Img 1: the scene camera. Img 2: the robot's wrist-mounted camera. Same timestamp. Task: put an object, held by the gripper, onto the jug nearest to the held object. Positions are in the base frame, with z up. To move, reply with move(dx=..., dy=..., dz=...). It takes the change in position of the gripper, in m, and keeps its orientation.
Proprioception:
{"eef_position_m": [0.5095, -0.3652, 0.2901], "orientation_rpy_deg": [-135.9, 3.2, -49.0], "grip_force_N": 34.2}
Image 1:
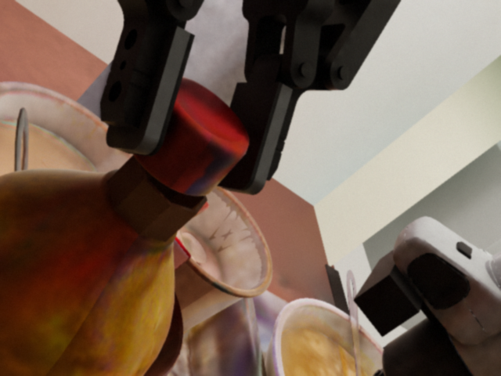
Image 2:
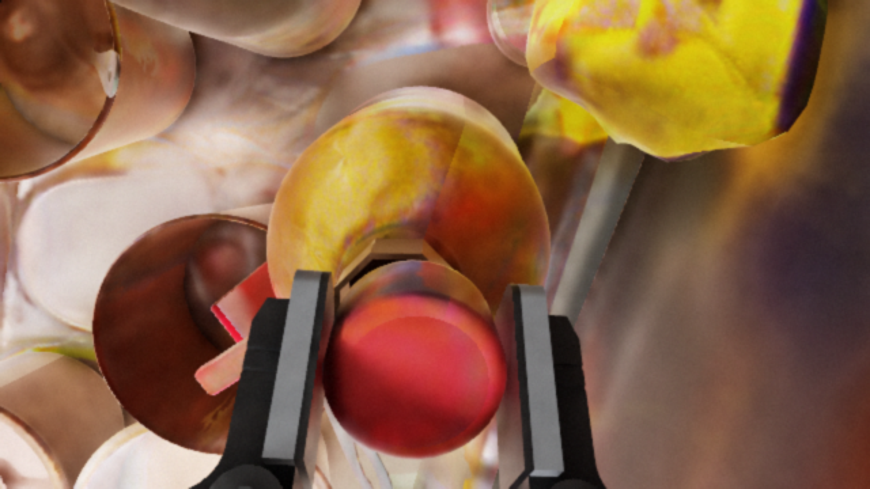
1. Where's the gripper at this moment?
[0.5095, -0.3652, 0.2901]
